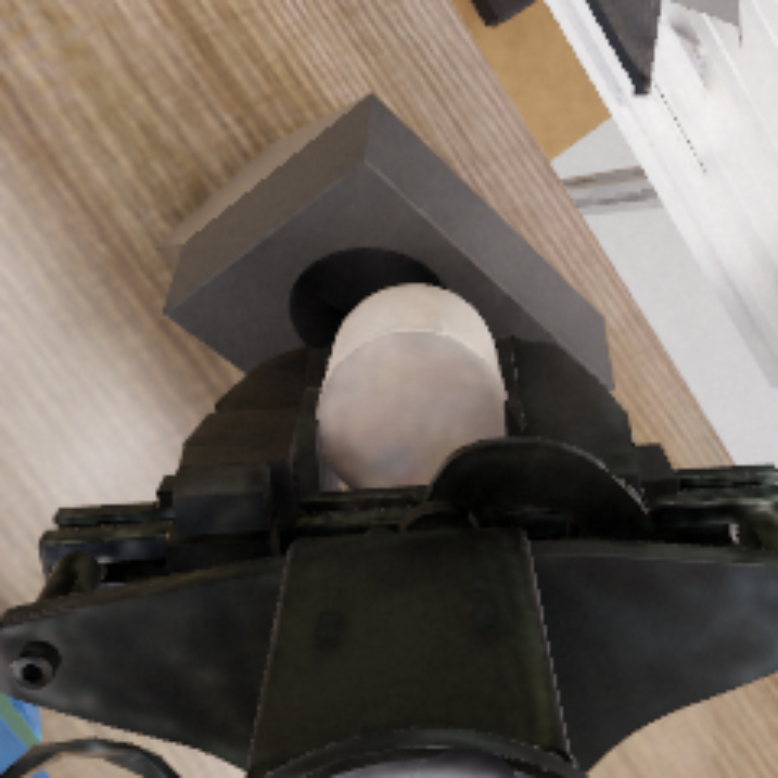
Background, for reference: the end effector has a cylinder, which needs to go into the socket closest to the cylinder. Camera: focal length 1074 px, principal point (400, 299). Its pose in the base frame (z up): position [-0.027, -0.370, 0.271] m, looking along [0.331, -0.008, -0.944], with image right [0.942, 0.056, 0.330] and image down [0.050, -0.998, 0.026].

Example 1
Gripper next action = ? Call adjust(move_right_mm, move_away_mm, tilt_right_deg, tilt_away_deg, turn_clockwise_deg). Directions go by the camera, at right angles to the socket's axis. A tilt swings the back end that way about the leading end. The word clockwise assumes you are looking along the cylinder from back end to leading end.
adjust(-8.4, -1.2, 0, 27, 0)

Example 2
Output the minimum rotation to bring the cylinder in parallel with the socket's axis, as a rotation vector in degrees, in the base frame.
[26, 0, 9]

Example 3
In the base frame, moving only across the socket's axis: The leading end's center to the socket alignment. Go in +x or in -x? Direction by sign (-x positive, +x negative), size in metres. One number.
0.0082

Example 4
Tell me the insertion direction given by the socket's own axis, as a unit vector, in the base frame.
[0.25, 0.65, -0.72]

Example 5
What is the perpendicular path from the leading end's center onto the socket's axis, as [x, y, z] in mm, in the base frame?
[-8.2, 1.0, -2.0]

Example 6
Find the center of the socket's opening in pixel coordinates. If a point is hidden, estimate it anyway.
(370, 312)

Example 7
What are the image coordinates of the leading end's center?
(414, 363)

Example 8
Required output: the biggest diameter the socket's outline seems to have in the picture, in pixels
163 px

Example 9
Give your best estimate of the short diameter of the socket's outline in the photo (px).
122 px

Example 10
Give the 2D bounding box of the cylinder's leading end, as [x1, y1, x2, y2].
[332, 283, 495, 439]

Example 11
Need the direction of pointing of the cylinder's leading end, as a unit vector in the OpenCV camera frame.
[0.02, -0.23, 0.97]

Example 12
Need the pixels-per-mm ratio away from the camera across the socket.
4.1

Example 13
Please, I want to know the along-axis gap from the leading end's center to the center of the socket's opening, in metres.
0.0114 m

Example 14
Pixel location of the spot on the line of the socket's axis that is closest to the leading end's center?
(366, 355)

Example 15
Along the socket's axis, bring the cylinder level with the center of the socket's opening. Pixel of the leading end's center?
(415, 319)
